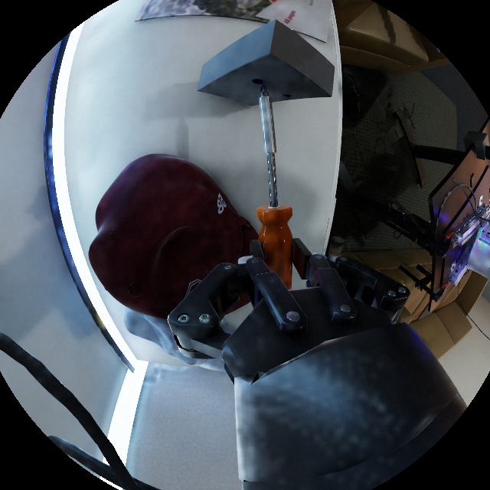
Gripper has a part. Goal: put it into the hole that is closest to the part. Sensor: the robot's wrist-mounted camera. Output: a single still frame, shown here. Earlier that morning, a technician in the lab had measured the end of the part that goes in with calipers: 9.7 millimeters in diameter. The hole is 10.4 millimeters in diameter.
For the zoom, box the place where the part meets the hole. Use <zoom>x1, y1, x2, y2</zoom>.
<zoom>200, 40, 300, 140</zoom>
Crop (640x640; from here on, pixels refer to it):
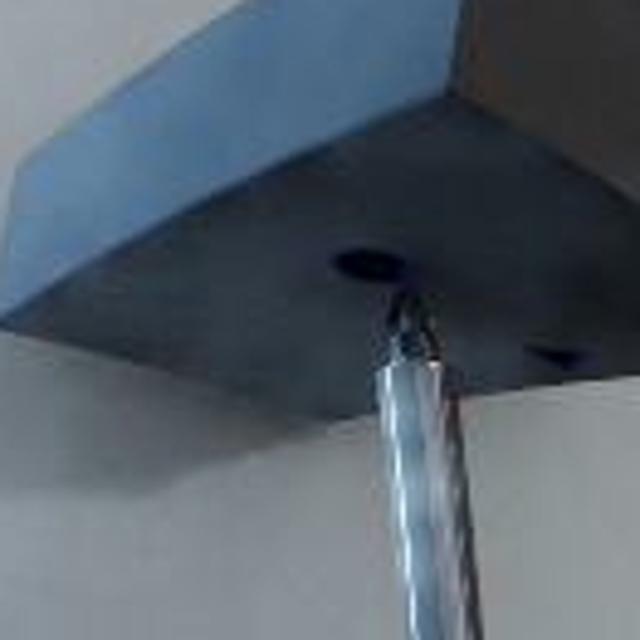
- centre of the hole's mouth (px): [375, 267]
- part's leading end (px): [405, 289]
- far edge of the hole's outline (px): [373, 281]
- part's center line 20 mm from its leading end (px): [422, 423]
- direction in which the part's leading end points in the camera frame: [-0.09, -0.92, -0.37]
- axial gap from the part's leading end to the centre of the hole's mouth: 3.8 mm
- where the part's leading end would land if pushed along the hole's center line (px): [409, 265]

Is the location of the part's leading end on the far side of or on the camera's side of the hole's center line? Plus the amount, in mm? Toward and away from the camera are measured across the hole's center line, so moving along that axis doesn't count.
2.6 mm to the camera's side

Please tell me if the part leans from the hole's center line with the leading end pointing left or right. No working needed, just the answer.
left

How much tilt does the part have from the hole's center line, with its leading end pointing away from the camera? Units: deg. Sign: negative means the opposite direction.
3
